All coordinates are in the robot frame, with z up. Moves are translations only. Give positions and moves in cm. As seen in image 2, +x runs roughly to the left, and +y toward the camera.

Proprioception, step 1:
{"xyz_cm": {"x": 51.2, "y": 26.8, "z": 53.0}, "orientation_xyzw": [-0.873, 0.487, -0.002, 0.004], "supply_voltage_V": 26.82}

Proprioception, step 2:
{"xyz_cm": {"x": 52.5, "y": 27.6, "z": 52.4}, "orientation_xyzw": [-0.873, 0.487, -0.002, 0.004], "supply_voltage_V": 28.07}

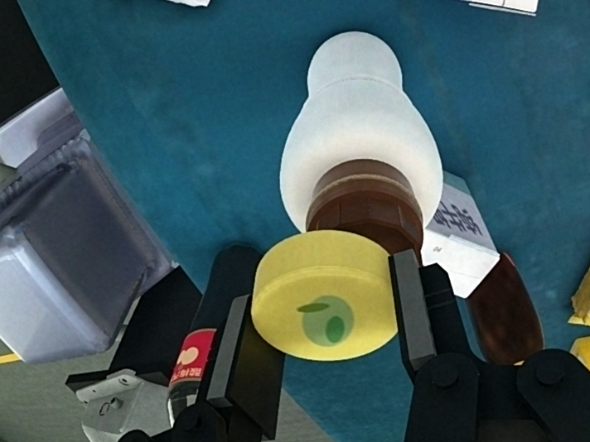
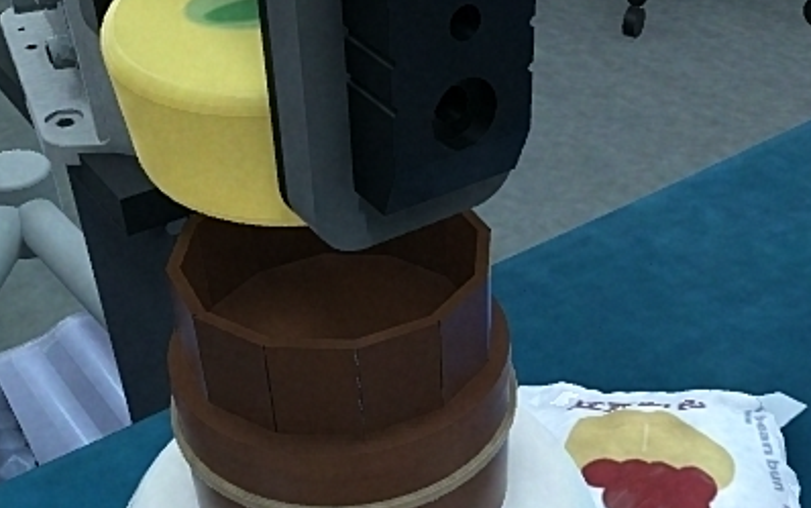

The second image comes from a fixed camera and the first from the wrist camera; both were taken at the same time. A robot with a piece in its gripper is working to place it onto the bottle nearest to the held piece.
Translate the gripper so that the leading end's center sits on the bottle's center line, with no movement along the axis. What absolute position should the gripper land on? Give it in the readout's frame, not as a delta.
{"x": 52.5, "y": 28.8, "z": 52.4}

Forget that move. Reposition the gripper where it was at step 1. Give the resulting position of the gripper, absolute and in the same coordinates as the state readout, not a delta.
{"x": 51.2, "y": 26.8, "z": 53.0}

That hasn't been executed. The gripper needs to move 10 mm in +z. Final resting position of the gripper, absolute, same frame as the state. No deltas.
{"x": 52.5, "y": 27.6, "z": 53.4}
